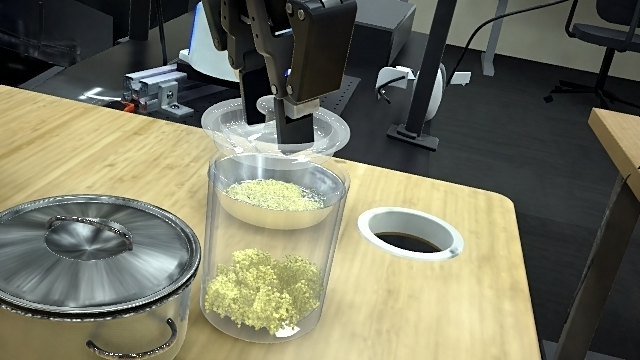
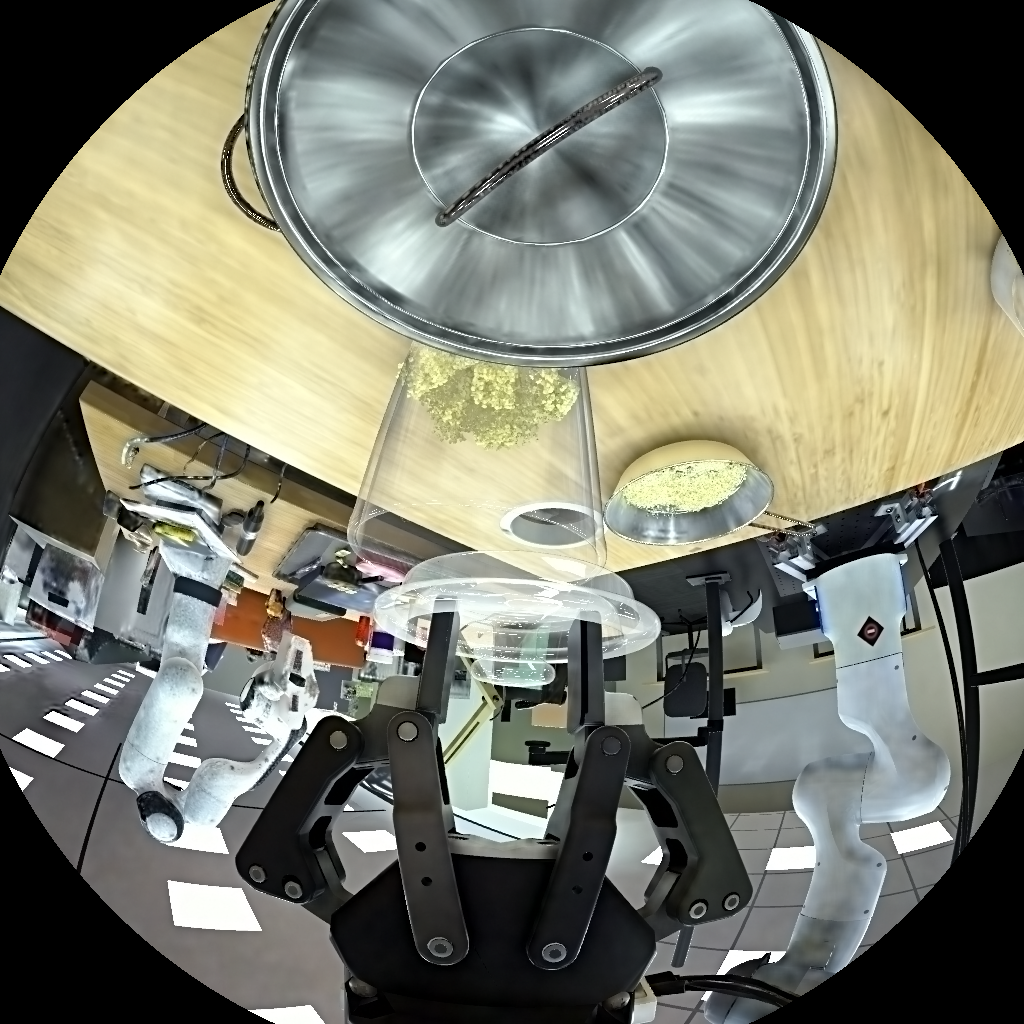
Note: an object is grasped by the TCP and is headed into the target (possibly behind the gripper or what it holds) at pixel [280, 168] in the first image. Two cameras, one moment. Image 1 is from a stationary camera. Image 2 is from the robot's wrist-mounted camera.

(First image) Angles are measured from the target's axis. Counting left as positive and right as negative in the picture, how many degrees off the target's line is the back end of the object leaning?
2°
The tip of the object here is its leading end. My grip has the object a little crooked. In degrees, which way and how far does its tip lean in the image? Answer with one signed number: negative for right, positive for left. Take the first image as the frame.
-2°
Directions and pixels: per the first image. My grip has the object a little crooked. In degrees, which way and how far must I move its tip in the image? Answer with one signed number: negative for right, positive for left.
2°
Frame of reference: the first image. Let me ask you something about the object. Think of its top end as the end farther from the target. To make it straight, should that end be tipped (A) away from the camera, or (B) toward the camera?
A
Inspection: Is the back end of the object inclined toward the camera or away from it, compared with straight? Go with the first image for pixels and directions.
The back end is inclined 3° toward the camera.
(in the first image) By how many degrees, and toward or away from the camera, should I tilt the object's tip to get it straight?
3 degrees, toward the camera.
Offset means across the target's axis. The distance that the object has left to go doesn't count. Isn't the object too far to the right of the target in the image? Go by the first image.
No
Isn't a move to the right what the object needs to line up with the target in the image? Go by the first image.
Yes
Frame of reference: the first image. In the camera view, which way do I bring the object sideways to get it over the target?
To the right
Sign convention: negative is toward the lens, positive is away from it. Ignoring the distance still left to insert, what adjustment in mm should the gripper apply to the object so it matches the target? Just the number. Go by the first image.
-14.1
